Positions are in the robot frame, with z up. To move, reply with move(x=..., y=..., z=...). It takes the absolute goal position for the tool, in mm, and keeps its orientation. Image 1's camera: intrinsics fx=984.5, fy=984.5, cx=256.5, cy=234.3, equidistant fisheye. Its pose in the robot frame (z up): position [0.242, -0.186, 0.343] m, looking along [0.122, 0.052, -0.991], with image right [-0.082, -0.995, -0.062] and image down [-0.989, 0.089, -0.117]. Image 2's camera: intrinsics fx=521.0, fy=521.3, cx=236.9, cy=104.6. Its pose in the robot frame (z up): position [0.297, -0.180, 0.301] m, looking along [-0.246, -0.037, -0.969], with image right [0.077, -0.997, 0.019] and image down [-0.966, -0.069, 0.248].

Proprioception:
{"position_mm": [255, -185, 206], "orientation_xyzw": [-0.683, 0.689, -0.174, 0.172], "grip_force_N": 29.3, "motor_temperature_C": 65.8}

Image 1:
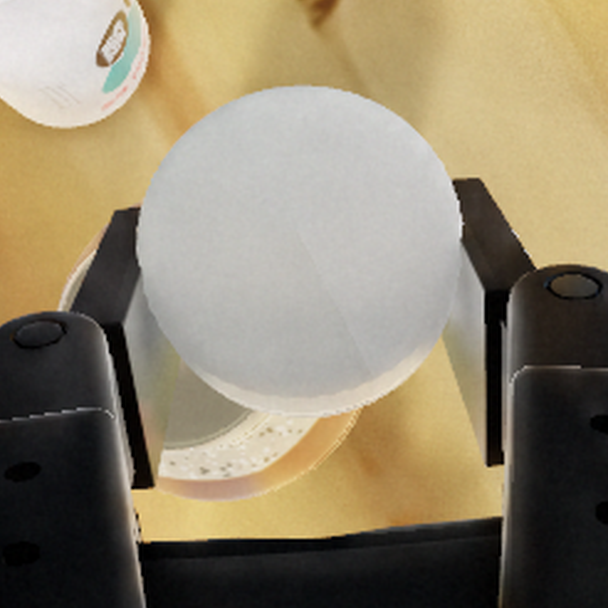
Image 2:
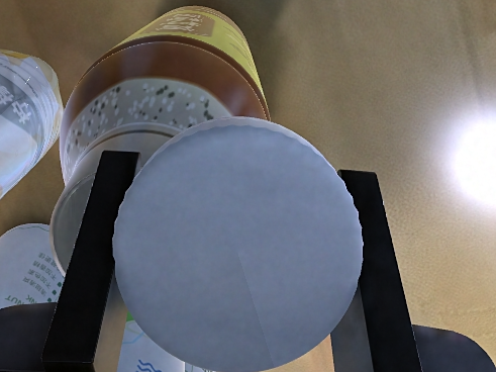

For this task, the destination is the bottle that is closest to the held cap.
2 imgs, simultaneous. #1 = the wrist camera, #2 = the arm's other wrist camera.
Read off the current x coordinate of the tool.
255 mm
